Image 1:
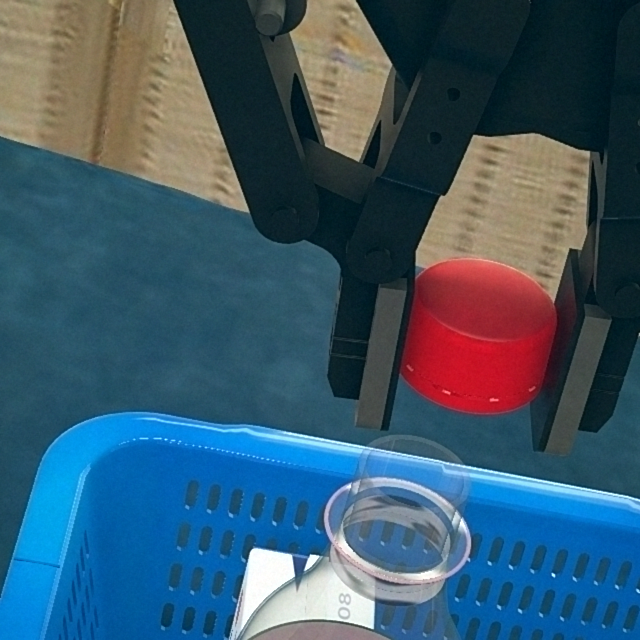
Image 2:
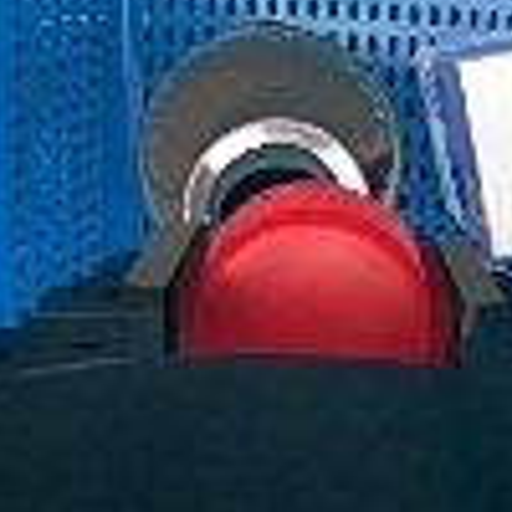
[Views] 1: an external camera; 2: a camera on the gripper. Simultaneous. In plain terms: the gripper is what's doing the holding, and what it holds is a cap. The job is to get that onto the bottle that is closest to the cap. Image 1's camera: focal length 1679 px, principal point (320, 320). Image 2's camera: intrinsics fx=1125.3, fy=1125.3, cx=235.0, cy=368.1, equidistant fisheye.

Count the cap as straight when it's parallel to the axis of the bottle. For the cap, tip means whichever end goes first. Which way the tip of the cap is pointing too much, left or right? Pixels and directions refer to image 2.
It points too much to the right.
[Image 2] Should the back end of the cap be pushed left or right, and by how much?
Right, 3°
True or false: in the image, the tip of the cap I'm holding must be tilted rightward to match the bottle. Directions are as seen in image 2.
False
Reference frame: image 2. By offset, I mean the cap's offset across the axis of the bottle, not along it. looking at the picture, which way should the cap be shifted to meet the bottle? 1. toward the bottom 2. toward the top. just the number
2
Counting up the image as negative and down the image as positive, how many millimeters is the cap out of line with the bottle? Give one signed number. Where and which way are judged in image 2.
+1.6 mm
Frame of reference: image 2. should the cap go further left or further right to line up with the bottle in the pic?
further left
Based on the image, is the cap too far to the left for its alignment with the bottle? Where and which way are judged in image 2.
No
